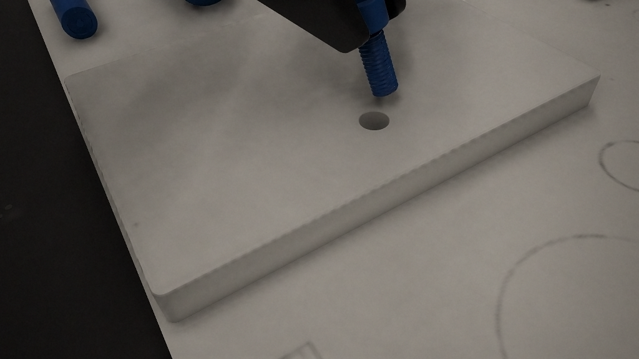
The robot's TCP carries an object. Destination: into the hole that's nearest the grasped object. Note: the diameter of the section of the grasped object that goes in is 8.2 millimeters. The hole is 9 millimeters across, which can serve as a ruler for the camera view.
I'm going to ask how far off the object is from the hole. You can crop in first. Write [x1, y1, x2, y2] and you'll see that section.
[310, 0, 500, 190]
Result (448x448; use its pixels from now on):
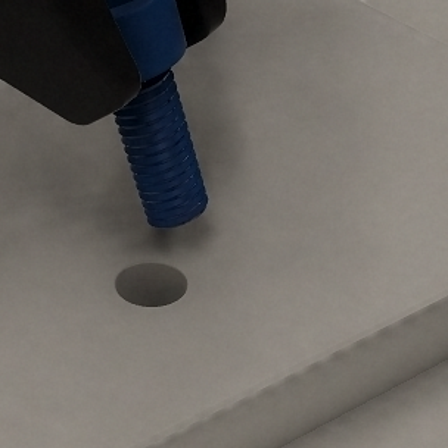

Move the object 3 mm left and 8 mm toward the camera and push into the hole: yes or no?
No. Swing the object's top 17.2° right and 5.5° toward the camera, pivoting on its bottom. Then make that move, and slide it straight in.

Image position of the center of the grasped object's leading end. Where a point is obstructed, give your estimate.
(178, 212)

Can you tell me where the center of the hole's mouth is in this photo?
(151, 283)

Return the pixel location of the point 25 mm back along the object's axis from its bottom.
(124, 27)

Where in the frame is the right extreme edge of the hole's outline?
(187, 284)

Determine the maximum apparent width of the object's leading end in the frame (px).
65 px

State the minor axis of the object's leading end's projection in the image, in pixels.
30 px

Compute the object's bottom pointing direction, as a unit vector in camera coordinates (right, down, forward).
[0.33, 0.74, 0.58]

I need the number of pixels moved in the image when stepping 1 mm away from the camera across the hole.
4.9

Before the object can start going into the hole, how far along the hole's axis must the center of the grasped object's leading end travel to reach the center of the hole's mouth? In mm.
5 mm

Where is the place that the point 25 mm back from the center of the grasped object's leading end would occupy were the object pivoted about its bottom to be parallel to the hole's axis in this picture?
(189, 27)

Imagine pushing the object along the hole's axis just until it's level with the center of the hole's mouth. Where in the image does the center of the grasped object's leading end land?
(176, 247)
